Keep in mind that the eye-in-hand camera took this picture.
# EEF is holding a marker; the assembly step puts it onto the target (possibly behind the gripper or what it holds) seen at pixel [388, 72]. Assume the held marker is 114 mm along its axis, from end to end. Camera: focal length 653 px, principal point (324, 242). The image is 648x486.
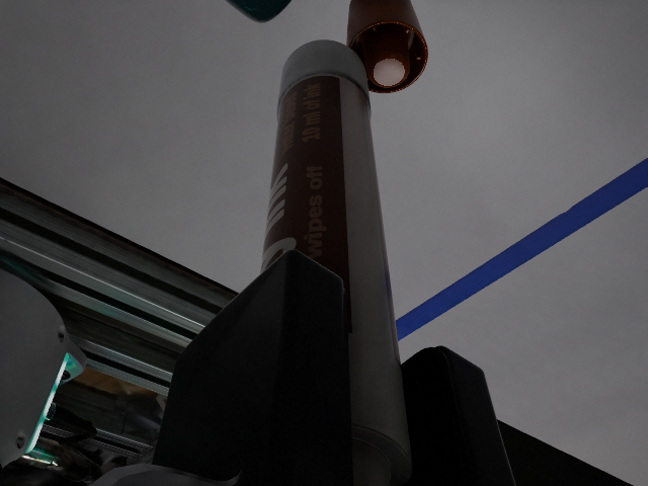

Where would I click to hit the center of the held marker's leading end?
(323, 80)
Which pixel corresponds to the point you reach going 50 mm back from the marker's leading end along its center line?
(324, 220)
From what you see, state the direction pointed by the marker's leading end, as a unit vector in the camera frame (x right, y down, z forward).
[0.00, -0.61, 0.79]
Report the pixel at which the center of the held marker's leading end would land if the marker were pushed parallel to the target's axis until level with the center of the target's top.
(323, 72)
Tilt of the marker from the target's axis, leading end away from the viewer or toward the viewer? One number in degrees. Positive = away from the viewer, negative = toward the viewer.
8.7
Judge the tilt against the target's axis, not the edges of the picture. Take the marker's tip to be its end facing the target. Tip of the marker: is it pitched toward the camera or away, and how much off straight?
Away, 8.7°
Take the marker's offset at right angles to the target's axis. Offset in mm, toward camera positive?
1.4 mm
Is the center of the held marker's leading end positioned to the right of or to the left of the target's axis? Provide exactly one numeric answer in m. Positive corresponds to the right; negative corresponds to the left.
-0.0138
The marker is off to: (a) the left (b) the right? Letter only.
a
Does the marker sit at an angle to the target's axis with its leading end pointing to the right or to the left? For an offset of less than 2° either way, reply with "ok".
ok
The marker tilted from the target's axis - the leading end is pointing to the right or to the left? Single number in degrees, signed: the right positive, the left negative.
-0.8
